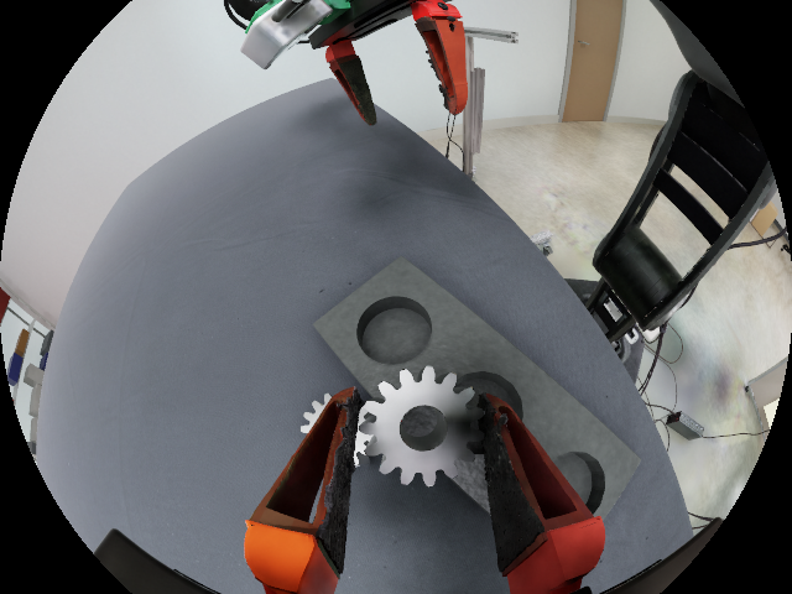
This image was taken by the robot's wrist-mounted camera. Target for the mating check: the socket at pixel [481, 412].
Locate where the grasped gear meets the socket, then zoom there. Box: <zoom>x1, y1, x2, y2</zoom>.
<zoom>310, 250, 630, 570</zoom>
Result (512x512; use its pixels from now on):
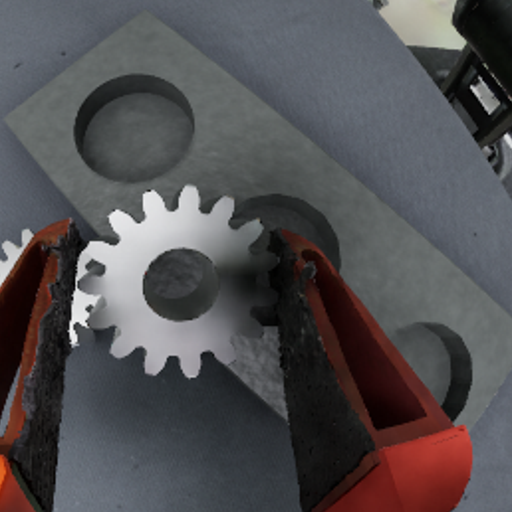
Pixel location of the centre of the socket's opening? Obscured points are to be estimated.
(274,259)
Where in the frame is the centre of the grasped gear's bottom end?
(173,270)
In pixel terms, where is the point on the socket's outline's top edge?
(268,193)
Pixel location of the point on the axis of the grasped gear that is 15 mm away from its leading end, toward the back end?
(177,278)
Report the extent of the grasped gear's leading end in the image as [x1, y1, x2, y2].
[93, 191, 252, 345]
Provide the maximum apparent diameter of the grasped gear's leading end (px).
161 px
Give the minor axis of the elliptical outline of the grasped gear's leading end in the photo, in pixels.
153 px
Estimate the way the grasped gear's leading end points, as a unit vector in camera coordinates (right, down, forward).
[0.02, 0.32, 0.95]
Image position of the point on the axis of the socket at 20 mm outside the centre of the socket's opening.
(286,248)
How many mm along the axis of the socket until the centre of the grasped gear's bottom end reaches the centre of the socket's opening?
Hard to tell from nearly end-on: roughly 15 to 31 mm. A look from the side would settle it.
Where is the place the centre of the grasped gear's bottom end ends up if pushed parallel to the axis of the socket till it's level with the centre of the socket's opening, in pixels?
(177,280)
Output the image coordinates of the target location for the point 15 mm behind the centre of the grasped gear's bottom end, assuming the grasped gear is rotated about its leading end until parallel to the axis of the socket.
(170,262)
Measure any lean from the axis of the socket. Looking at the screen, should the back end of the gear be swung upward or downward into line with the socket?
upward
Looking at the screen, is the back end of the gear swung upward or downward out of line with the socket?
downward
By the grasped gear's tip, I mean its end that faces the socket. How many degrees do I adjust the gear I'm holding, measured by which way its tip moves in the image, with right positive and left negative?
5.9°
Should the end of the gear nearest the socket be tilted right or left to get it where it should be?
right
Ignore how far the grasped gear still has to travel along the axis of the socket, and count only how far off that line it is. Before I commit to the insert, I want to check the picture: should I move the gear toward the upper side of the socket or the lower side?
Move it toward the upper side in the picture.
